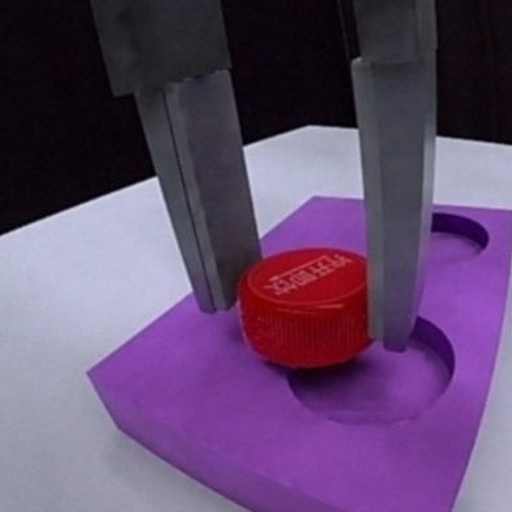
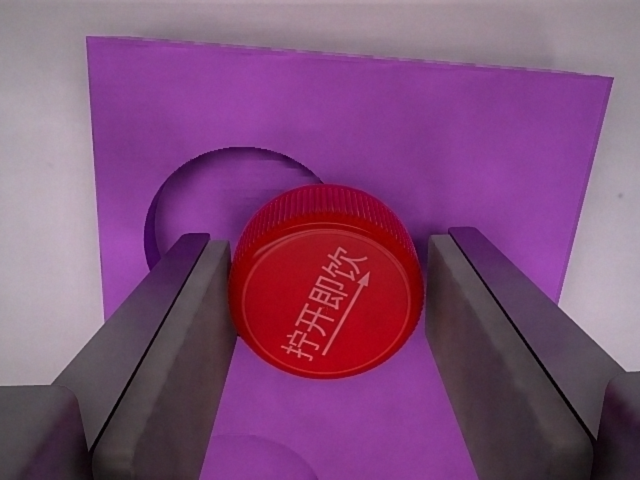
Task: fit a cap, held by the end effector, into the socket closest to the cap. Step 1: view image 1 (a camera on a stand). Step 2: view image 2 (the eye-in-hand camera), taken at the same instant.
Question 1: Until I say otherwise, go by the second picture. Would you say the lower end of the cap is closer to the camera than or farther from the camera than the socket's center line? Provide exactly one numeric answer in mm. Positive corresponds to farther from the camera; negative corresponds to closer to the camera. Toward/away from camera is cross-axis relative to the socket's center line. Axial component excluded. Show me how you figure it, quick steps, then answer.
The second picture: leading end at [324, 266], socket at [246, 247]
The first picture: leading end at [312, 324], socket at [370, 358]
Let g be the gap along the axis, d the offset away from the second picture's camera, and s the offset to the right in the second picture
s ≈ 13.5 mm
In the second picture it looks -0.3 mm out along the axis: 0.37 g + 0.91 d - 0.18 s = -0.3
In the first picture it looks 7.7 mm out along the axis: 0.72 g + 0.63 d + 0.28 s = 7.7
Solving: g = 5.3 mm, d = 0.2 mm
Answer: +0.2
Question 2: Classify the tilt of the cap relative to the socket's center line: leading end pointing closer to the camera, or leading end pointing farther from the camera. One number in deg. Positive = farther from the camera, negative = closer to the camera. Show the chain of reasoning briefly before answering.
If it were straight, the cap would be seen about 23° from end-on
It's seen about 29° from end-on
Its rear end leans 29 - 23 = 6° farther from the camera, so its leading end points closer to the camera
Answer: -6
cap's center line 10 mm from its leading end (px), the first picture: [309, 284]
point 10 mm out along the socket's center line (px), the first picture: [369, 321]
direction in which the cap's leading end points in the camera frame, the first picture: [0.12, 0.95, 0.29]
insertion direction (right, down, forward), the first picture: [0.18, 0.92, 0.35]
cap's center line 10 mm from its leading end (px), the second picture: [325, 298]
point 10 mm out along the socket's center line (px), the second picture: [240, 270]
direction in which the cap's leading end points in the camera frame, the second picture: [-0.01, -0.44, 0.90]
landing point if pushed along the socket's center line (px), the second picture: [323, 255]
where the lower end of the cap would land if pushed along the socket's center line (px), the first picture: [314, 342]
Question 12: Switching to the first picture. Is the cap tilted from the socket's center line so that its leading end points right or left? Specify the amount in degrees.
3° left
